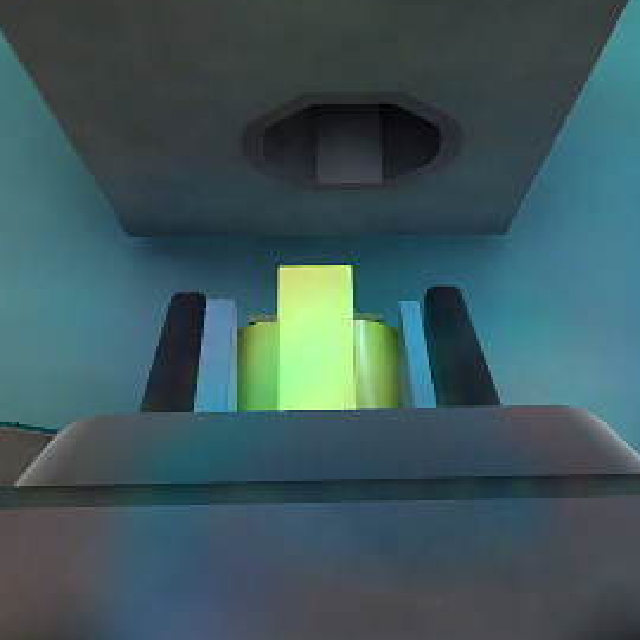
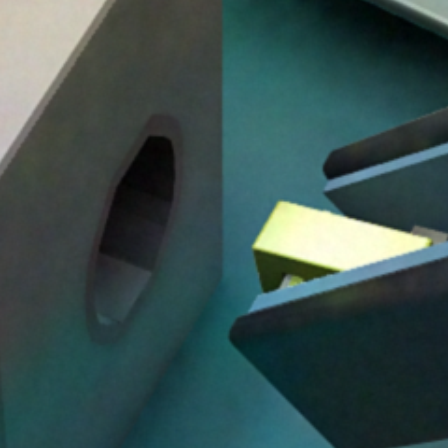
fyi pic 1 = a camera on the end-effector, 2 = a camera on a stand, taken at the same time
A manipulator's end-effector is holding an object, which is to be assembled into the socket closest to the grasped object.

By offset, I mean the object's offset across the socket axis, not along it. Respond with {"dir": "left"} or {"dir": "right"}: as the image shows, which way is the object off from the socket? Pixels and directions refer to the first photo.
{"dir": "left"}
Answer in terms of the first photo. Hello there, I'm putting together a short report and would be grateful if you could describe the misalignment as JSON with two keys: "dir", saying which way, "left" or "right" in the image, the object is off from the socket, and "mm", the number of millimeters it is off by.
{"dir": "left", "mm": 4}
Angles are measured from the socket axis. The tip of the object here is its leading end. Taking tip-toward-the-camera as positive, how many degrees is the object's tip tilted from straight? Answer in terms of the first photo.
-10 degrees
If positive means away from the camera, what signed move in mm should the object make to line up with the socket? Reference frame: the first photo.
+6 mm
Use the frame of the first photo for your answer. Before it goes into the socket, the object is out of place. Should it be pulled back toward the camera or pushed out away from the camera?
Pushed out
